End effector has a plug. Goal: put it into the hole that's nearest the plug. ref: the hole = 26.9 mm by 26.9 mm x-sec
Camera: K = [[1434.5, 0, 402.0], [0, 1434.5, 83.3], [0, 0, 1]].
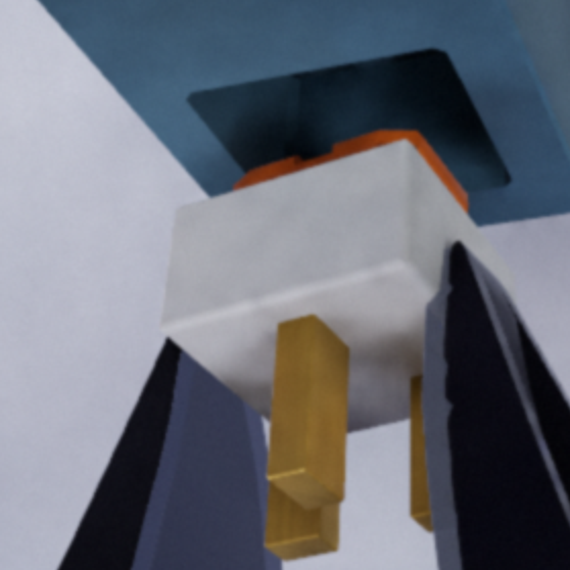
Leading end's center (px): (350,188)
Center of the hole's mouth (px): (356,141)
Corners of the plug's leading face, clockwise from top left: (221,173), (410,115), (477,202), (298,253)
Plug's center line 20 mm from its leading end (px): (344,358)
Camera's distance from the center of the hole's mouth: 14.8 cm
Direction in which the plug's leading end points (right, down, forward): [0.01, -0.76, 0.65]
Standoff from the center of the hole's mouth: 3.5 mm
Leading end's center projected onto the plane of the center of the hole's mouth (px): (351,159)
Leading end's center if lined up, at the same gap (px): (355,171)
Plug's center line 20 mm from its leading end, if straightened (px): (345,369)

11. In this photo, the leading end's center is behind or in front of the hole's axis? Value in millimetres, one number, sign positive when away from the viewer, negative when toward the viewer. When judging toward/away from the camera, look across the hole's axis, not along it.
+3.4

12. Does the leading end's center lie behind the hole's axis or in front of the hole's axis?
Behind

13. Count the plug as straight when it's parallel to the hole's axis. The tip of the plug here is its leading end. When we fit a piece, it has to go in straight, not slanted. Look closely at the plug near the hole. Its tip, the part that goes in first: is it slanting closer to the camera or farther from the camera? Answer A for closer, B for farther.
B

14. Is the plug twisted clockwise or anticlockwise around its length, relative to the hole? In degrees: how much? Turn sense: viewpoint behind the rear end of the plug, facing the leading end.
8.3° anticlockwise

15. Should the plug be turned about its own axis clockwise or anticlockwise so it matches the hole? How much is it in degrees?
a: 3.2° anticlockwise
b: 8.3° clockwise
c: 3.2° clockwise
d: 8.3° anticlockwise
b

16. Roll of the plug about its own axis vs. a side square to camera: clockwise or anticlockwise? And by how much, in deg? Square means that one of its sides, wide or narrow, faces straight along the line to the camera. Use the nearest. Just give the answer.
29.0° anticlockwise
